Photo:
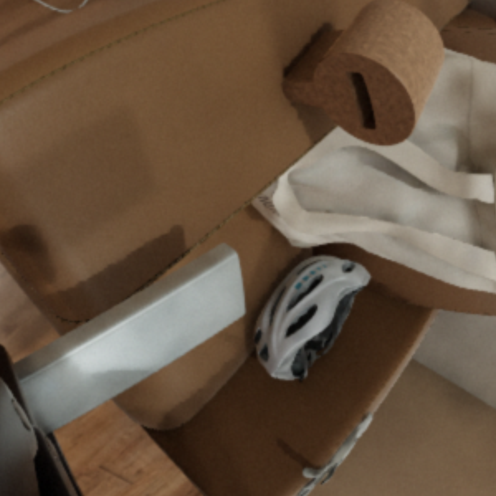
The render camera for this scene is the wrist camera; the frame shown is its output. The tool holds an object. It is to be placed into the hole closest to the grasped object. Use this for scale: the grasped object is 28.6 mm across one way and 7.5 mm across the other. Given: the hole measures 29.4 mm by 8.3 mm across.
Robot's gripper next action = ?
Swing the object's tail end 17.2 degrees to the right and 12.0 degrees further from the camera, pivoting on its leading end. Twist it 2.4 degrees anticlockwise, as seen from its tail end. Shift the object 0.6 mm to the left. Then push it straight in.
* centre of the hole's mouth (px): (362, 101)
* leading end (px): (237, 281)
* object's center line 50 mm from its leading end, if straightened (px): (136, 400)
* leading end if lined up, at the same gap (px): (235, 280)
